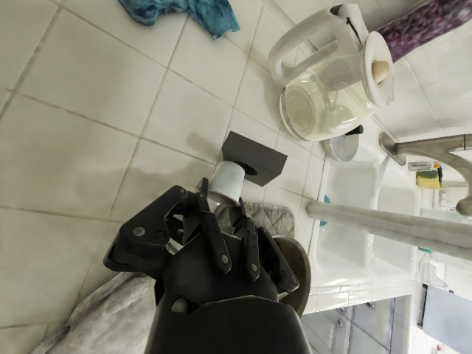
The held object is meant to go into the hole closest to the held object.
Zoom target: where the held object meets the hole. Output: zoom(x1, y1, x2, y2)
zoom(180, 130, 280, 230)
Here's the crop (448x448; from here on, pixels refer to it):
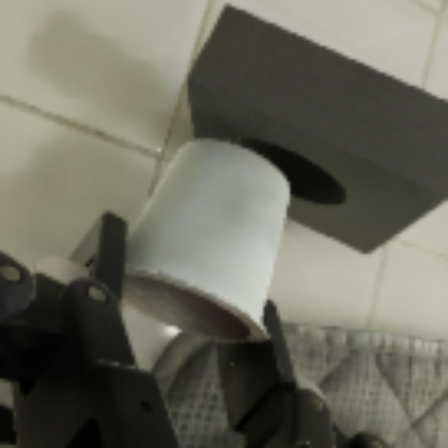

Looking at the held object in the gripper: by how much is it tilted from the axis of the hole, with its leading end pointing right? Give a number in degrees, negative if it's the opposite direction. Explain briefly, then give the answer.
Leading end at (234, 173)
30 mm back along its center line: (199, 261)
If it were straight, that would be at (190, 262)
The difference has a component of 7.9 px right
At about 3.49 px/mm, that's 7.9 / 3.49 = 2.3 mm
Its rear end leans asin(2.3 / 30) = 4° that way, so its leading end points left
So: -4

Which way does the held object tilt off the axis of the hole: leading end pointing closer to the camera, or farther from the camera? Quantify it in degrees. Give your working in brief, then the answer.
If it were straight, the held object would be seen about 75° from end-on
It's seen about 63° from end-on
Its rear end leans 75 - 63 = 12° closer to the camera, so its leading end points farther from the camera
So: 12 deg farther
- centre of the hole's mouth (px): (284, 172)
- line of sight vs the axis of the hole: 73 deg
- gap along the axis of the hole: 7.2 mm
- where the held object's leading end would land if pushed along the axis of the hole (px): (244, 153)
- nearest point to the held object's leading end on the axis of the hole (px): (274, 193)
